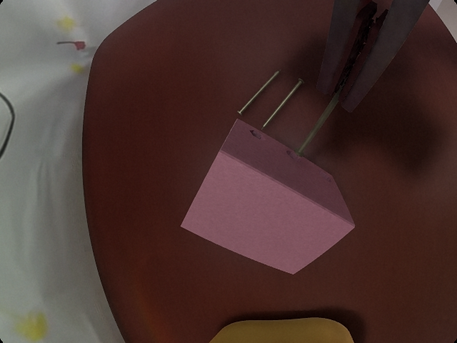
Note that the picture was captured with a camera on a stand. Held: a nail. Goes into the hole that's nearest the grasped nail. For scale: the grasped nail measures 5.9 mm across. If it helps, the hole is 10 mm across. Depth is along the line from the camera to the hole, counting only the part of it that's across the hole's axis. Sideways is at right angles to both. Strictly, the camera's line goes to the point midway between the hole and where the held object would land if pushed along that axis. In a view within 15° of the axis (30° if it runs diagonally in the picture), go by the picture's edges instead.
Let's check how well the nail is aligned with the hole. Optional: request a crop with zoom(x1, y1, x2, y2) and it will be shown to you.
zoom(240, 80, 340, 180)
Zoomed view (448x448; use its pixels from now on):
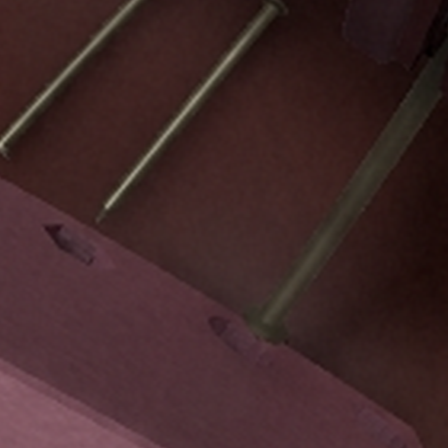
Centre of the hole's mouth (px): (242, 342)
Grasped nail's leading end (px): (263, 326)
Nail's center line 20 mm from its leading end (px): (358, 192)
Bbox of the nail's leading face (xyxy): [242, 309, 283, 344]
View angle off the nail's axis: 64 deg
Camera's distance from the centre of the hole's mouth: 10.7 cm
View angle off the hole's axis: 73 deg
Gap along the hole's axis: 0.0036 m
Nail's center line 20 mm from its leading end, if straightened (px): (361, 188)
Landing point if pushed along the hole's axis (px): (246, 350)

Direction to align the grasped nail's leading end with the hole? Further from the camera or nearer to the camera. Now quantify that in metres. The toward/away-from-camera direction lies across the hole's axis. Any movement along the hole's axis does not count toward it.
0.0016 m further

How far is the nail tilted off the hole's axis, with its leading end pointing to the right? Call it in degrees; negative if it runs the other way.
0

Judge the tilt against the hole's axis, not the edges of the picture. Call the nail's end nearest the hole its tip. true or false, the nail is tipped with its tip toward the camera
false
